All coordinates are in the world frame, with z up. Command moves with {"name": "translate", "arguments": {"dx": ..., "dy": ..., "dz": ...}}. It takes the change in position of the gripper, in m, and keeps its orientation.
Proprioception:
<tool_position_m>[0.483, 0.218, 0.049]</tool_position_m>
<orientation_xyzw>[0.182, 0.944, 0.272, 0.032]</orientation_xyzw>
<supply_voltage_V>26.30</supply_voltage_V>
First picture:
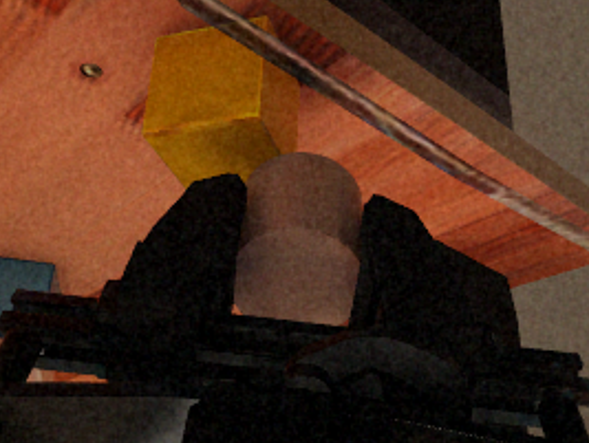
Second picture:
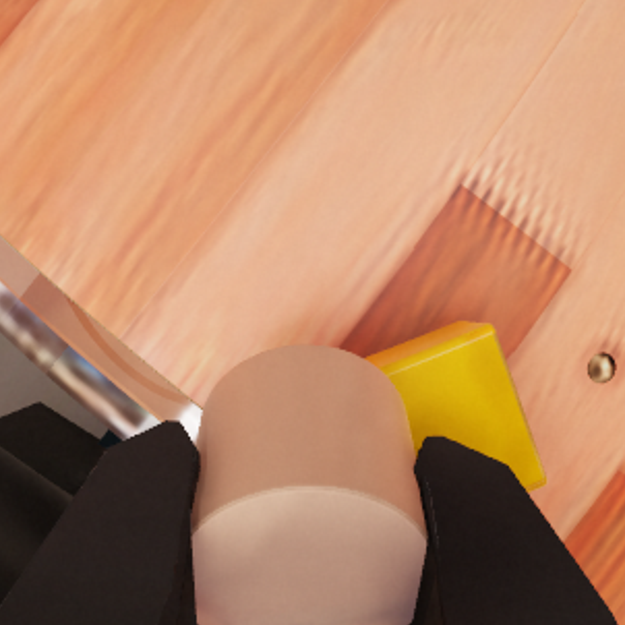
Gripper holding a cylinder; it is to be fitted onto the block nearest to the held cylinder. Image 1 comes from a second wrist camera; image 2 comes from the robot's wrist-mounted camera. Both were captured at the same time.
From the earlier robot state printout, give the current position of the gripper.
[0.483, 0.218, 0.049]

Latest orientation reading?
[0.182, 0.944, 0.272, 0.032]
